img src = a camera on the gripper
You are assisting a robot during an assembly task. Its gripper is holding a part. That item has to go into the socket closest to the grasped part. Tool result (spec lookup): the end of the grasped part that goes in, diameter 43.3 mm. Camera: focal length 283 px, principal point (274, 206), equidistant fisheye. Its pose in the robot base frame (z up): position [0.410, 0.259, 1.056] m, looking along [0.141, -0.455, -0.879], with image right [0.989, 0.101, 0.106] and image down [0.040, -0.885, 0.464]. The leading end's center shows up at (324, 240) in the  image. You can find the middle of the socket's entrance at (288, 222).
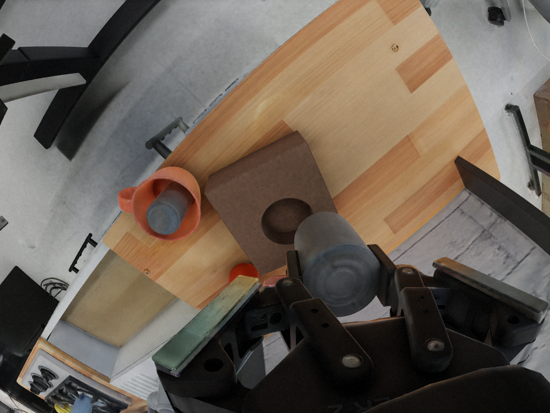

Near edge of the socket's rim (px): (279, 199)
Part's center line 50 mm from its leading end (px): (337, 273)
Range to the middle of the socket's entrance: 23.4 cm
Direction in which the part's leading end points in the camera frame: [0.01, -0.25, 0.97]
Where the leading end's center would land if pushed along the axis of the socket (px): (312, 214)

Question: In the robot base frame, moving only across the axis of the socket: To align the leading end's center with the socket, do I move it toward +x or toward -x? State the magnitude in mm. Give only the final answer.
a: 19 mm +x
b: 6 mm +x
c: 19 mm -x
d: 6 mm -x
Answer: c

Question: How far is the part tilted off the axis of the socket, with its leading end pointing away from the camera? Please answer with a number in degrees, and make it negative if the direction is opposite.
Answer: 15

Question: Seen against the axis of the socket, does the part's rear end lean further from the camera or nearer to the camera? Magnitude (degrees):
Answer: Nearer, 15°

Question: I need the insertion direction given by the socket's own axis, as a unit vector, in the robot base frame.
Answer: [0.00, 0.00, -1.00]
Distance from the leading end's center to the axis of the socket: 21 mm
